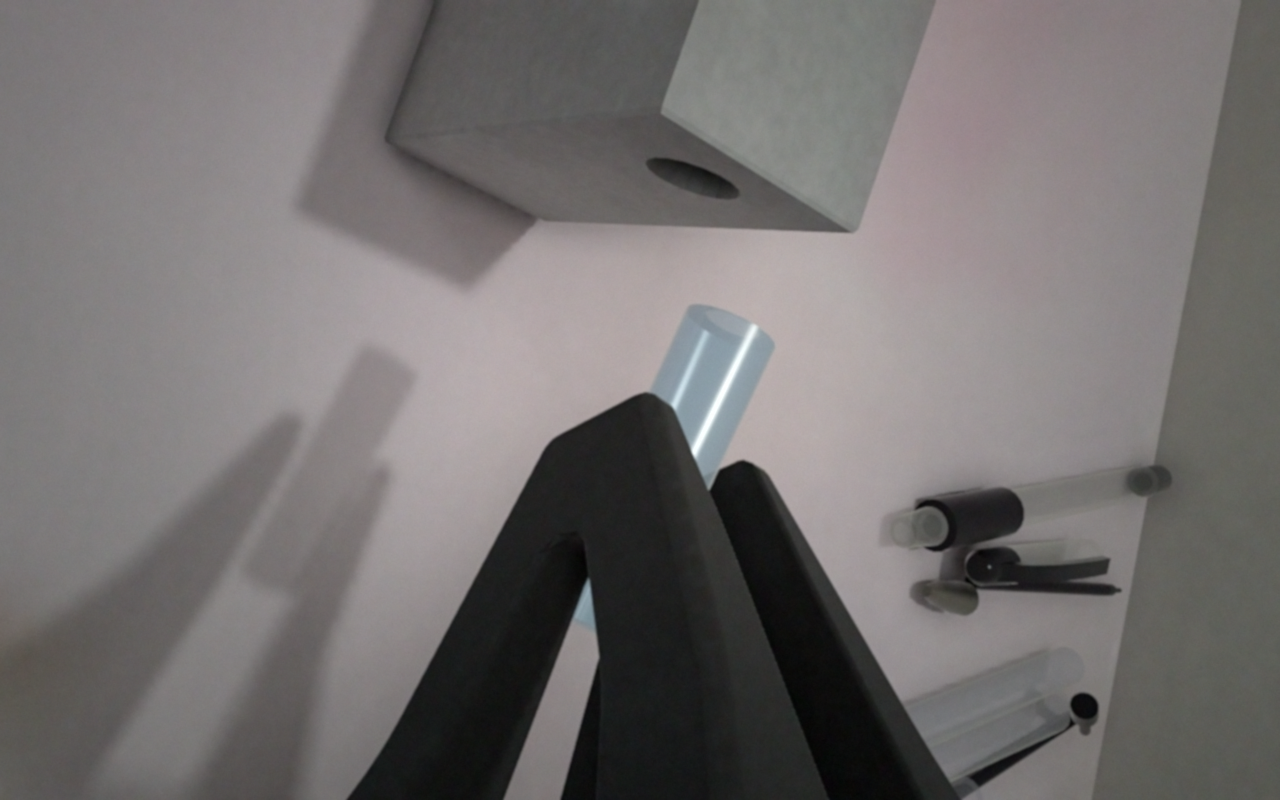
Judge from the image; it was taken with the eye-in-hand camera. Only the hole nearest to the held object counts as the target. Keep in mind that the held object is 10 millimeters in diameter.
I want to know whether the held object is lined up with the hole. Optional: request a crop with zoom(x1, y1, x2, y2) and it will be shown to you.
zoom(530, 70, 960, 500)
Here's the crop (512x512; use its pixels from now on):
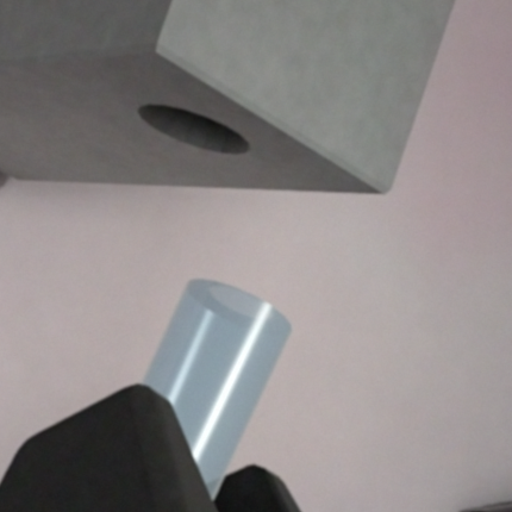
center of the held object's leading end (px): [240, 302]
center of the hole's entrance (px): [193, 129]
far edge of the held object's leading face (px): [232, 317]
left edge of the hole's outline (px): [137, 110]
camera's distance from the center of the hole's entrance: 11.5 cm
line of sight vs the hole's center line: 74.8 degrees
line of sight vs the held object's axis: 72.8 degrees
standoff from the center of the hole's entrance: 13.6 mm
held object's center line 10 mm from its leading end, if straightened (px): [203, 412]
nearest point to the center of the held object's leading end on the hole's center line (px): [143, 273]
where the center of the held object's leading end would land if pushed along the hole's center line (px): [291, 155]

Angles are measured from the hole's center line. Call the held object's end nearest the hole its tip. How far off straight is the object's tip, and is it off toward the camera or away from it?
8.4°, away from the camera

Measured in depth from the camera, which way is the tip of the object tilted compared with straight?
Away from the camera

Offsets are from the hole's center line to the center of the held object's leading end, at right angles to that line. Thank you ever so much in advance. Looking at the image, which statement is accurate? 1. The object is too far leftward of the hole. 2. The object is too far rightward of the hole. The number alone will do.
2

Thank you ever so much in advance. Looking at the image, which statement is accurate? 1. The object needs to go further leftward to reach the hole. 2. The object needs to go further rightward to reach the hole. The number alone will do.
1

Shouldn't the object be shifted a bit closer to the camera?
No

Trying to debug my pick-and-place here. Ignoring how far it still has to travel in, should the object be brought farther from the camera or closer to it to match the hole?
Farther

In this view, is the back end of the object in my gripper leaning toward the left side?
Yes
